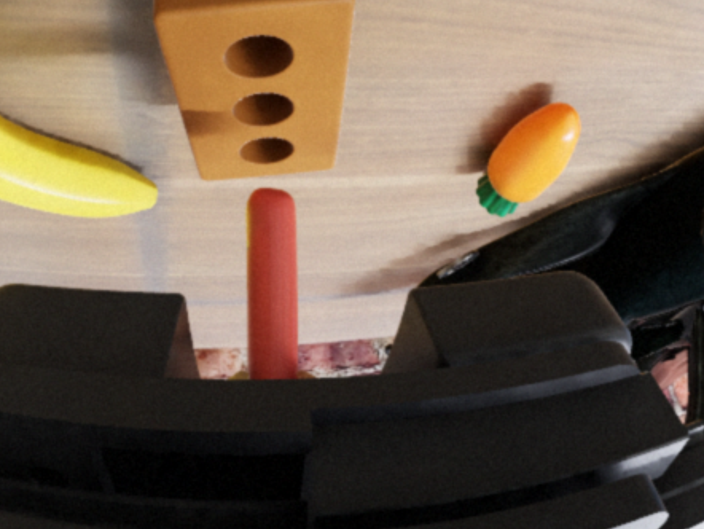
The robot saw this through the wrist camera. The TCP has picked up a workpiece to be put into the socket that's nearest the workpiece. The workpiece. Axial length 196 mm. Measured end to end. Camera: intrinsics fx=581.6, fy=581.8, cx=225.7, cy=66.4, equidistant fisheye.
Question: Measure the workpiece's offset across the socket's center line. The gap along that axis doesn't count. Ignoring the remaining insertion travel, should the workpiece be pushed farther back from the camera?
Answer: No.
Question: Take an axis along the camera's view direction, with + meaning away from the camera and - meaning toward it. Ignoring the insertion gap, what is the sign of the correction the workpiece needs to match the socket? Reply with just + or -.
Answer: -
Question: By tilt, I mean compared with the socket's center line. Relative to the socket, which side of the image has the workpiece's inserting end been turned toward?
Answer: Right
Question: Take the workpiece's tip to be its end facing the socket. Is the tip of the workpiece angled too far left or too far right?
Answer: Too far right
